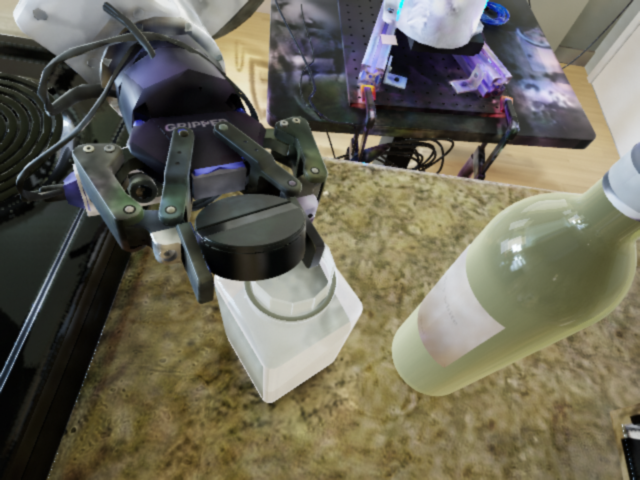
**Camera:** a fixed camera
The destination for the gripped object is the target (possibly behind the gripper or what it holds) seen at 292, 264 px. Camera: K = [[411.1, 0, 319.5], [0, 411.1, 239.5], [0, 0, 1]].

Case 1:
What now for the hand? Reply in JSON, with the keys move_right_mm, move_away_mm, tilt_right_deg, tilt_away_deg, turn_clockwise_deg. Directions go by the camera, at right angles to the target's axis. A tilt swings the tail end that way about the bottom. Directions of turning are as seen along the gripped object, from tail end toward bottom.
{"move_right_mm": 21.9, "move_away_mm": 0.3, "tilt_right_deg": 4, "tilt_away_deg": -27, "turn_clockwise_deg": 0}
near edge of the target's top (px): (291, 305)
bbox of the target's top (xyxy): [248, 228, 334, 304]
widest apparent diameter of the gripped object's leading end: 106 px
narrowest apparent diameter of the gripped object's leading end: 58 px
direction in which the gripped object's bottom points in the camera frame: [-0.03, 0.85, 0.53]
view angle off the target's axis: 27°
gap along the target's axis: 15.9 mm
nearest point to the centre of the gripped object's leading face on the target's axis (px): (294, 250)
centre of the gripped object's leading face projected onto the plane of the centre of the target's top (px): (253, 263)
